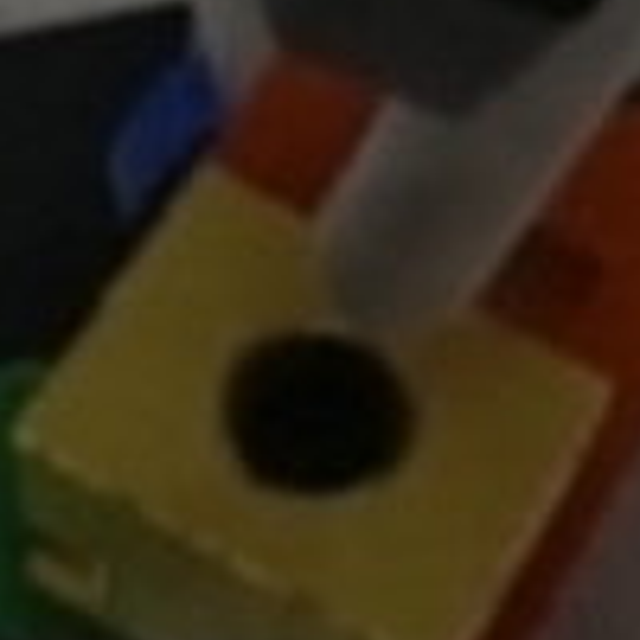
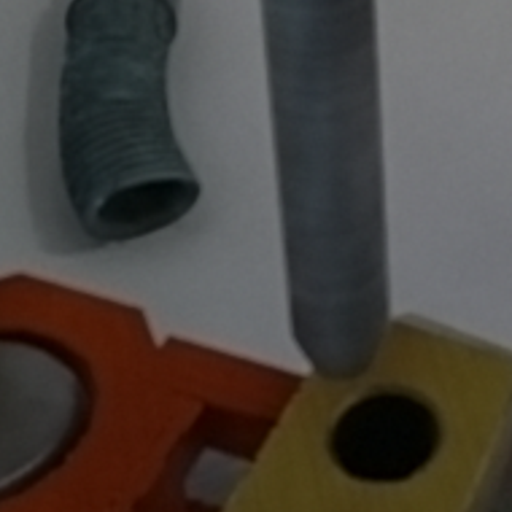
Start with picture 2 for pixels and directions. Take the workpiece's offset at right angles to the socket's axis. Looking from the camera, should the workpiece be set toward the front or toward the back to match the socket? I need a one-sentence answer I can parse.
It should be set toward the front.
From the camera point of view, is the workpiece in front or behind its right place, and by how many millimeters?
Behind, 2 mm
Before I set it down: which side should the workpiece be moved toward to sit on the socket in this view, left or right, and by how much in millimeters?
Right, 4 millimeters
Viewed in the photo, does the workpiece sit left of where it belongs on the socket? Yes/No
Yes
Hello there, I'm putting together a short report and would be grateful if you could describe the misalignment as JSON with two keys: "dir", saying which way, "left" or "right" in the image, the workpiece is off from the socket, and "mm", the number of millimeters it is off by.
{"dir": "left", "mm": 4}
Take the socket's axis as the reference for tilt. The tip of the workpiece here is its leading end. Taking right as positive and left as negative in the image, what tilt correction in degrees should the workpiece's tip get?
-5°
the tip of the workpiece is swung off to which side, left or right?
right
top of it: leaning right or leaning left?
left
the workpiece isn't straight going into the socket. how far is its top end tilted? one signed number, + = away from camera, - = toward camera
+10°
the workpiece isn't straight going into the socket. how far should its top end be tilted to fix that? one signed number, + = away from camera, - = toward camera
-10°
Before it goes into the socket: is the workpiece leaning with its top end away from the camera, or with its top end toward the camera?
away
